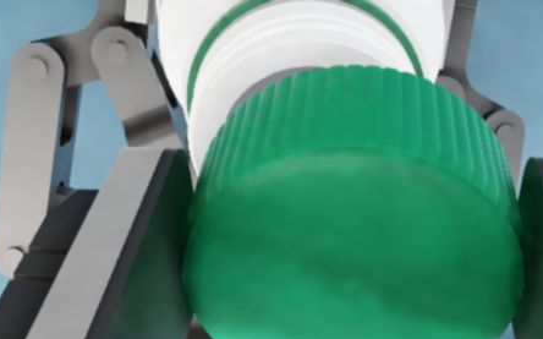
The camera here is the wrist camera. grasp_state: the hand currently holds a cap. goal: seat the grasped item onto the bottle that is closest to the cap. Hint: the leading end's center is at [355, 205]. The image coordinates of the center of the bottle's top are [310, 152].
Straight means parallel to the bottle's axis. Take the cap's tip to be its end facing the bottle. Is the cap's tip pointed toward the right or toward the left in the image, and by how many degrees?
Toward the right, 6°

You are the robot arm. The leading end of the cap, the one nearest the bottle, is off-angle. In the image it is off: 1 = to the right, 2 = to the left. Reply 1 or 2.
1

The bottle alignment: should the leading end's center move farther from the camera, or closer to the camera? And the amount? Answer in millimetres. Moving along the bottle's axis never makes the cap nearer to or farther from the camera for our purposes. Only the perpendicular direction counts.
3.1 mm closer

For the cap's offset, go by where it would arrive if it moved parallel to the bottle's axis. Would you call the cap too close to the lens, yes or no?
No

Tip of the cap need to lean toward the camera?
No

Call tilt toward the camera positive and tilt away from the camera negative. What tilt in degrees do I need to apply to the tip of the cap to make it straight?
-3°

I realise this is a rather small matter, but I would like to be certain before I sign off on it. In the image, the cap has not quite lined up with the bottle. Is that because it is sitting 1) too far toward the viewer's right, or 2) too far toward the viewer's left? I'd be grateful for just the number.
1

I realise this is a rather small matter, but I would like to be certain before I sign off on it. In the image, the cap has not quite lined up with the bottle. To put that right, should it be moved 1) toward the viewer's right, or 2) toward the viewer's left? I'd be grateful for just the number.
2

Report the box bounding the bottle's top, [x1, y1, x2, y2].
[188, 36, 428, 247]

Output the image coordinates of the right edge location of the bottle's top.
[429, 139]

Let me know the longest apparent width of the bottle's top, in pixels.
240

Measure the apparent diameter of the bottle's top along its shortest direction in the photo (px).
210

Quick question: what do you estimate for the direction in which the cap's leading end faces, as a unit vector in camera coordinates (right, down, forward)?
[0.03, -0.65, 0.76]

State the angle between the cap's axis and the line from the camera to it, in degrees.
37

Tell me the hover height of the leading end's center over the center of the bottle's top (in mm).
10.1

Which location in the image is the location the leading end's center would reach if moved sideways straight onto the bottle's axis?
[312, 190]

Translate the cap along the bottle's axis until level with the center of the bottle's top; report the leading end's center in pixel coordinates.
[349, 166]
